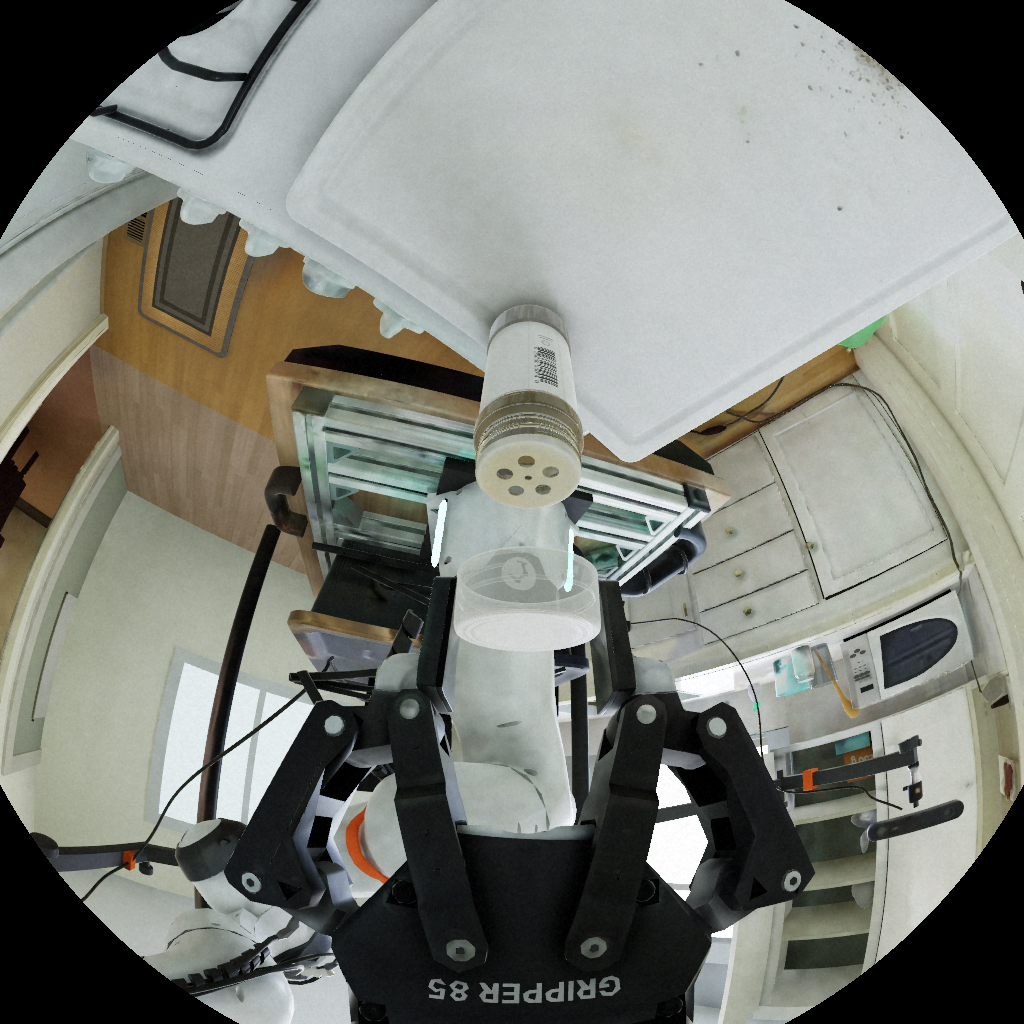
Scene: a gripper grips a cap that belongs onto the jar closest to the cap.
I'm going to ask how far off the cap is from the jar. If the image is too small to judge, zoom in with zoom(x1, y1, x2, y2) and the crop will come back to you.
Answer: zoom(360, 380, 670, 690)
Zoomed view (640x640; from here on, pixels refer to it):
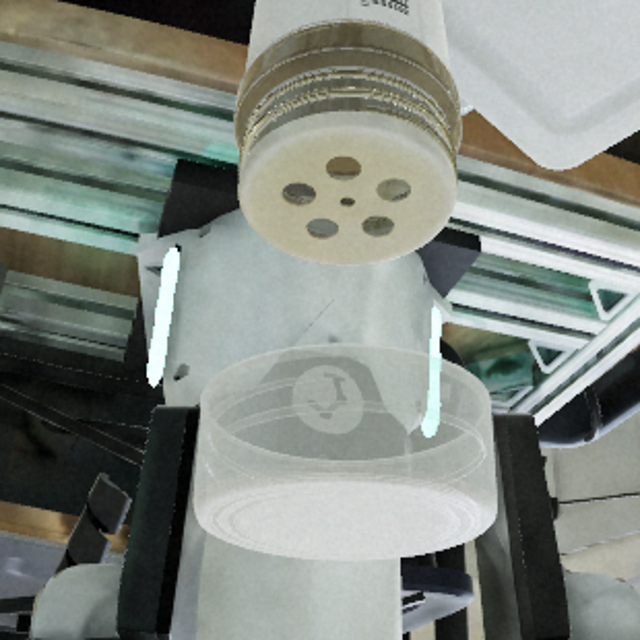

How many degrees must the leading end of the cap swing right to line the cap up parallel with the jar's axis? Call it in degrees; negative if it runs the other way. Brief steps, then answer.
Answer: Leading end at (345, 411)
10 mm back along its center line: (344, 473)
If it were straight, that would be at (344, 472)
The difference has a component of 0.1 px left
At about 6.86 px/mm, that's 0.1 / 6.86 = 0.0 mm
Its tail end leans asin(0.0 / 10) = 0° that way
So: 0

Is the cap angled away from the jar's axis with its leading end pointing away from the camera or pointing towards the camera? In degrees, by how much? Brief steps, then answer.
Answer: Leading end at (345, 411)
10 mm back along its center line: (344, 473)
If it were straight, that would be at (344, 472)
The difference has a component of 1.1 px away from the camera
At about 2.54 px/mm, that's 1.1 / 2.54 = 0.4 mm
Its tail end leans asin(0.4 / 10) = 2° that way, so its leading end points towards the camera
So: Towards, 2 degrees

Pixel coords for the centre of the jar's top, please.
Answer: (347, 203)

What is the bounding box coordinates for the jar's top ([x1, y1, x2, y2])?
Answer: [237, 123, 455, 267]

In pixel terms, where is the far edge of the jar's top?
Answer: (347, 268)

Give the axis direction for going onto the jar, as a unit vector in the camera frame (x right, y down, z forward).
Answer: [0.02, -0.81, 0.59]

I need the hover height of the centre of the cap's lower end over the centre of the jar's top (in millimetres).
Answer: 41.3 mm

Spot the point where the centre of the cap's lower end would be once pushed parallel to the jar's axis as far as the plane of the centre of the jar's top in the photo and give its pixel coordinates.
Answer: (346, 203)
